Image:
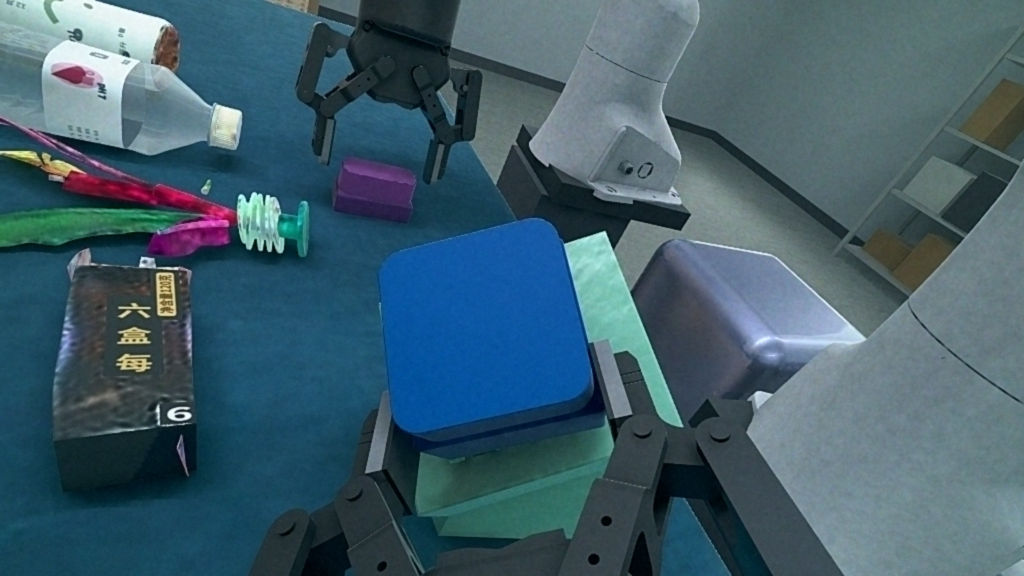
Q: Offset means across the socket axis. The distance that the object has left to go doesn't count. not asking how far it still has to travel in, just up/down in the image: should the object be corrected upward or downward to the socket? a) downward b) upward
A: b
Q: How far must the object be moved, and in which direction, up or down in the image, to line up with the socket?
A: 2.3 mm up
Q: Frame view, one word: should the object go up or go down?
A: up
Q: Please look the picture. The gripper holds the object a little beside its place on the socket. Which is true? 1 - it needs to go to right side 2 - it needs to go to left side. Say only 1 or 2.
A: 2
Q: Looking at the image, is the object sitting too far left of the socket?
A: No
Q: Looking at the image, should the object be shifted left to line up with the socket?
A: Yes
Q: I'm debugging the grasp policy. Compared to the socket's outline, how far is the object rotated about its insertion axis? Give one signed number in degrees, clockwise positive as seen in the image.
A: 5°
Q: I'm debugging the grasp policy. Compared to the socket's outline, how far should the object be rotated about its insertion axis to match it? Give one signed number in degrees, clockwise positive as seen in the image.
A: -5°
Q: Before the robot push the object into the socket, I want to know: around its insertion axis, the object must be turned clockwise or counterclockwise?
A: Counterclockwise
